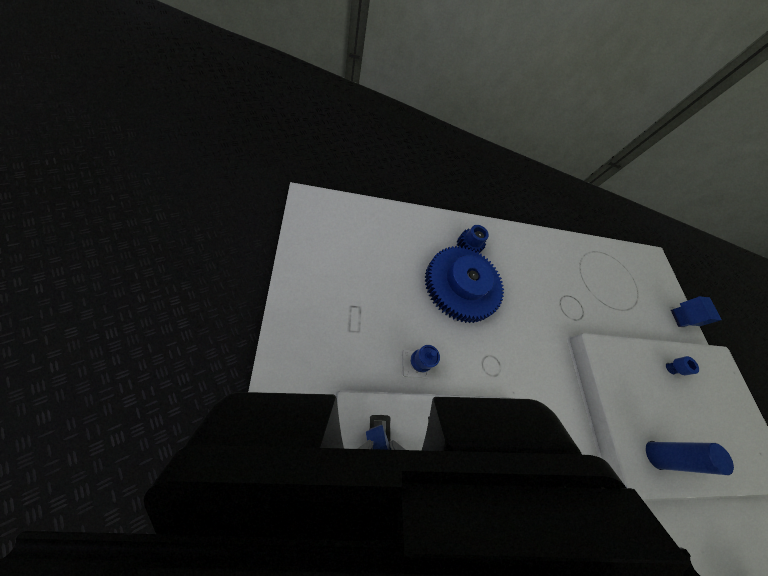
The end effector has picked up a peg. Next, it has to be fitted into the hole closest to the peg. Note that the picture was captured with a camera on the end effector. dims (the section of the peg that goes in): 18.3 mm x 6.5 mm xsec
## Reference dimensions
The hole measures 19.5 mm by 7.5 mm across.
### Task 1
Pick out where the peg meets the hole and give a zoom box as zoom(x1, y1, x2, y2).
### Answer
zoom(330, 400, 430, 500)
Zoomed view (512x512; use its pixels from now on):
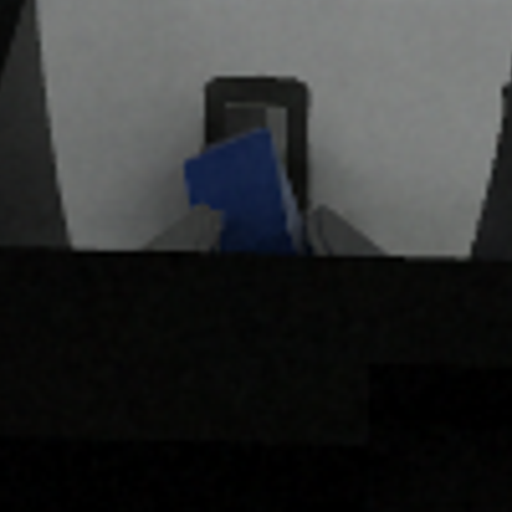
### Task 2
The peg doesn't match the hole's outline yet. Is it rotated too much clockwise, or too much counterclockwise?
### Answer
It's rotated too much counterclockwise.
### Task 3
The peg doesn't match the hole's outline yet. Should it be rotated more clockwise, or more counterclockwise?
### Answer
It should be rotated more clockwise.
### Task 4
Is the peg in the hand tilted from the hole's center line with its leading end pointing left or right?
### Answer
right
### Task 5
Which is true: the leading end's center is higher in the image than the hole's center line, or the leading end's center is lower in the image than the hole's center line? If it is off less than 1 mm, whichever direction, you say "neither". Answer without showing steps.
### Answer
lower
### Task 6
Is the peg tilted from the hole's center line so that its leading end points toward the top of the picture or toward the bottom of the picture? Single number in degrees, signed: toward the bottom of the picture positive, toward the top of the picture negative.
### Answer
-14
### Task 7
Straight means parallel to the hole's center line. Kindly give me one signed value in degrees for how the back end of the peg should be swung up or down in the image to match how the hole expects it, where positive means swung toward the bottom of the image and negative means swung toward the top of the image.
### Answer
-14°
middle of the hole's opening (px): (255, 197)
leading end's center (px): (262, 221)
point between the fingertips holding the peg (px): (257, 246)
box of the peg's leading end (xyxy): [205, 123, 320, 320]
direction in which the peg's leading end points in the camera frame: [-0.01, 0.22, 0.98]
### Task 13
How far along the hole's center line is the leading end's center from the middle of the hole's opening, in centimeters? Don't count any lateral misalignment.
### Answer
Can't tell exactly from nearly end-on: roughly 0.00 to 1.30 cm. A look from the side would help.
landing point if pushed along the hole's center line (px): (255, 220)
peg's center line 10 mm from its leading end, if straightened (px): (284, 222)
